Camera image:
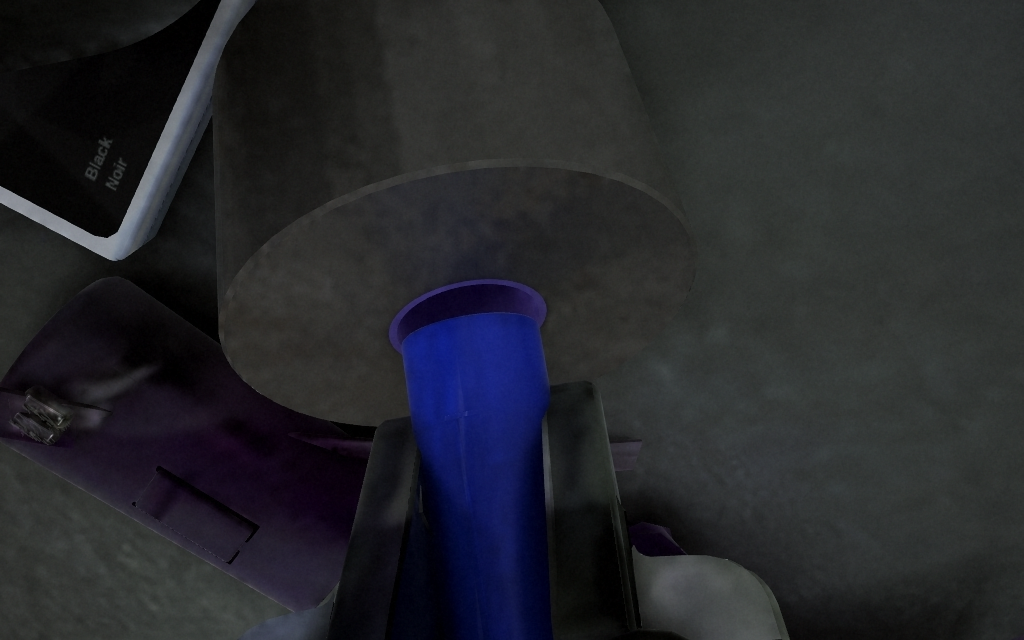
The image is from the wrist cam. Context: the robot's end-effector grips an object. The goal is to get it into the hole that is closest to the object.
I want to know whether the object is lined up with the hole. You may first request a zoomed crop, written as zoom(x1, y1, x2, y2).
zoom(270, 30, 880, 640)
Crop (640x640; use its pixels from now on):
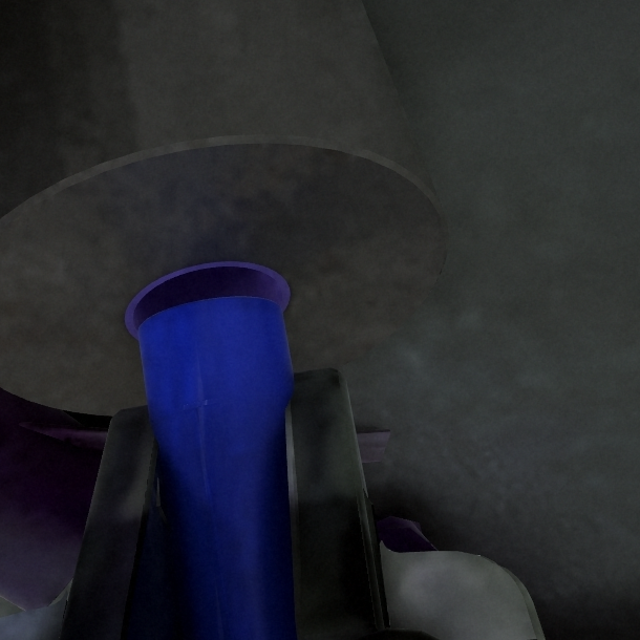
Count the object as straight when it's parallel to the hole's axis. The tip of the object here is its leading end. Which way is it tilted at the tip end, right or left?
right
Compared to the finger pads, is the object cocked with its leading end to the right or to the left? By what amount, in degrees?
left, 2°
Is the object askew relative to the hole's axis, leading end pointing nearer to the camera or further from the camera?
nearer
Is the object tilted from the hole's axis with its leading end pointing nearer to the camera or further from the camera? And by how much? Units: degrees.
nearer, 13°
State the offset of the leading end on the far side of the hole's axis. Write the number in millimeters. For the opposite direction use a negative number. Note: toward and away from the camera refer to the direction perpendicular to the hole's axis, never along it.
-8.9
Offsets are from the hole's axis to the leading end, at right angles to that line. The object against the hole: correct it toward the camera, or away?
away
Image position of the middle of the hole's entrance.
[208, 309]
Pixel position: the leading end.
[210, 320]
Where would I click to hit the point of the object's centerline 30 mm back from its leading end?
[251, 584]
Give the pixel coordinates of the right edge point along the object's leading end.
[281, 308]
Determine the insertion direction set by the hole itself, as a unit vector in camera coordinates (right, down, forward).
[-0.20, -0.84, 0.50]
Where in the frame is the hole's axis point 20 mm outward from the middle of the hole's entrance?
[237, 452]
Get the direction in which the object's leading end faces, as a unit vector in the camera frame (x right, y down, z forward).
[-0.16, -0.94, 0.29]
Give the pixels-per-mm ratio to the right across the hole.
7.7
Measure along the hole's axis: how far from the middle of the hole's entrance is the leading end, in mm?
6.6 mm
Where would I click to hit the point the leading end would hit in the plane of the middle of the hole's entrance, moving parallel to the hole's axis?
[200, 273]
